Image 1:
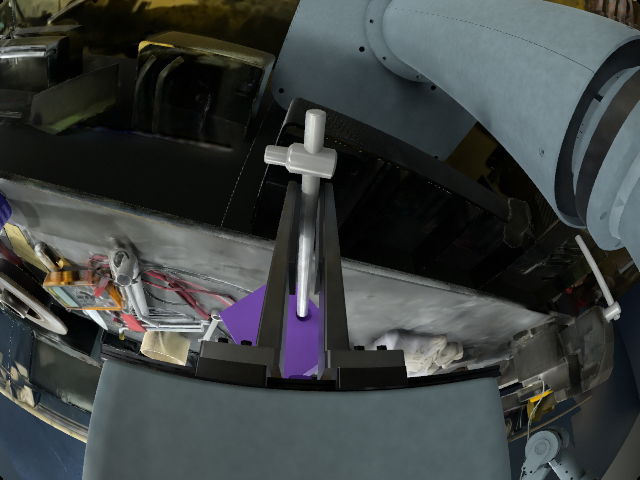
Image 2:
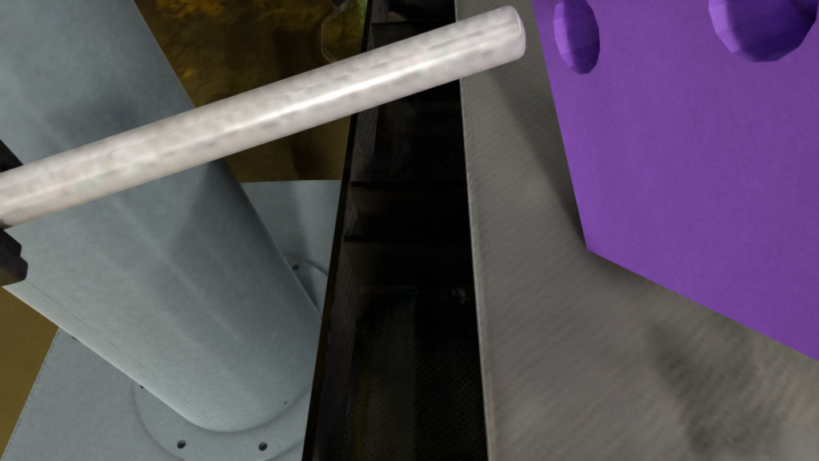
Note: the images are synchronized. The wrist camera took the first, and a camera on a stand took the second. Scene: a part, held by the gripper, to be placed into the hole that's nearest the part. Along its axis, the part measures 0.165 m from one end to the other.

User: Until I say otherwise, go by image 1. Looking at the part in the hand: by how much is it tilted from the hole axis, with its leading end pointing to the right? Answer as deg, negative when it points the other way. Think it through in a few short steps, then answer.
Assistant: Leading end at [302, 313]
50 mm back along its center line: [304, 277]
If it were straight, that would be at [295, 281]
The difference has a component of 10.2 px to the right
At about 1.43 px/mm, that's 10.2 / 1.43 = 7.1 mm
Its tail end leans asin(7.1 / 50) = 8° that way, so its leading end points to the left
Answer: -8
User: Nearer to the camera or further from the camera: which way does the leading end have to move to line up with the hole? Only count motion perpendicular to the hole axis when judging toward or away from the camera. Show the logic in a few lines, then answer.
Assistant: Image 1: leading end at [302, 313], hole at [303, 313]
Image 2: leading end at [518, 30], hole at [575, 34]
Let g be the gap along the axis, d the offset away from image 1's camera, and s the offset to the right in image 1
s ≈ -1.2 mm
In image 1 it looks 1.0 mm out along the axis: 0.44 g + 0.9 d = 1.0
In image 2 it looks 8.7 mm out along the axis: 0.86 g + 0.25 d + 0.45 s = 8.7
Solving: g = 12.1 mm, d = -4.8 mm
Answer: Further
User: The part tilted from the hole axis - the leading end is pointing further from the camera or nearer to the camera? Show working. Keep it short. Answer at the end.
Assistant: Leading end at [302, 313]
50 mm back along its center line: [304, 277]
If it were straight, that would be at [295, 281]
The difference has a component of 3.0 px further from the camera
At about 1.19 px/mm, that's 3.0 / 1.19 = 2.5 mm
Its tail end leans asin(2.5 / 50) = 3° that way, so its leading end points nearer to the camera
Answer: Nearer
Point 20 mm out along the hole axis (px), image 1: [301, 303]
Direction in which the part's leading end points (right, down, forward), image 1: [-0.09, 0.71, 0.70]
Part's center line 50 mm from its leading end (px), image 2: [243, 118]
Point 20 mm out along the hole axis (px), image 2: [478, 68]
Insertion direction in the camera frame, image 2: [0.92, -0.36, 0.15]
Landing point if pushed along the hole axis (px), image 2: [580, 9]
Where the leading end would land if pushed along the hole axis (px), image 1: [303, 319]
